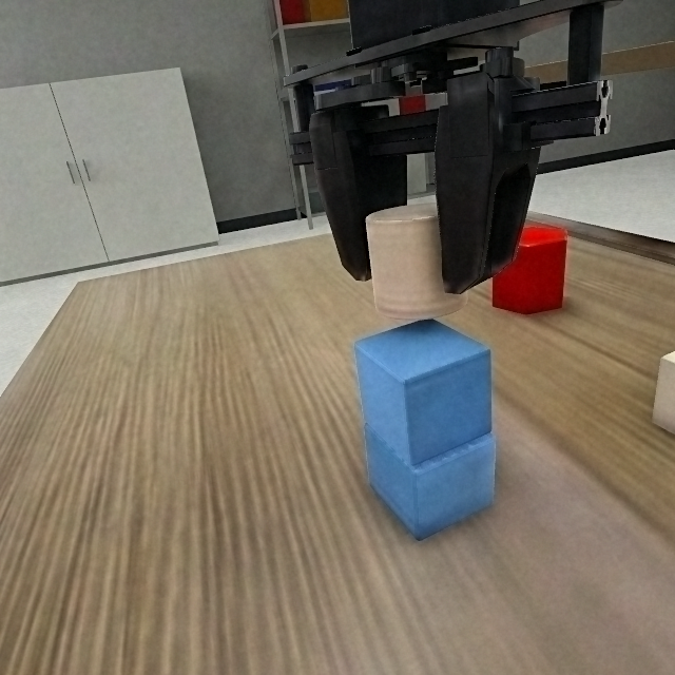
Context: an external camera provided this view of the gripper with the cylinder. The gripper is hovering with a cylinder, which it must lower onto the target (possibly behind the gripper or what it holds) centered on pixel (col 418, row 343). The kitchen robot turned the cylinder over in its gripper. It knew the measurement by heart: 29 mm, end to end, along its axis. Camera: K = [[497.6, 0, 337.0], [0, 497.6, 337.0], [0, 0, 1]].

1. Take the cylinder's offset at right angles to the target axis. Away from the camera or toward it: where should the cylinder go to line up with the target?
Toward it
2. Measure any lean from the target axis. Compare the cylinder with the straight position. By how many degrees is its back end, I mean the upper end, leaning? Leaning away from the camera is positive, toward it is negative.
+3.1°
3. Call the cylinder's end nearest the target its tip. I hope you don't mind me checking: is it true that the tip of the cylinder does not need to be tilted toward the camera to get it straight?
Yes
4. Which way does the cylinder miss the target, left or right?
right
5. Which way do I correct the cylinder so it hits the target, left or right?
left
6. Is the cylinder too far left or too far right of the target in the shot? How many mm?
Right, 2 mm
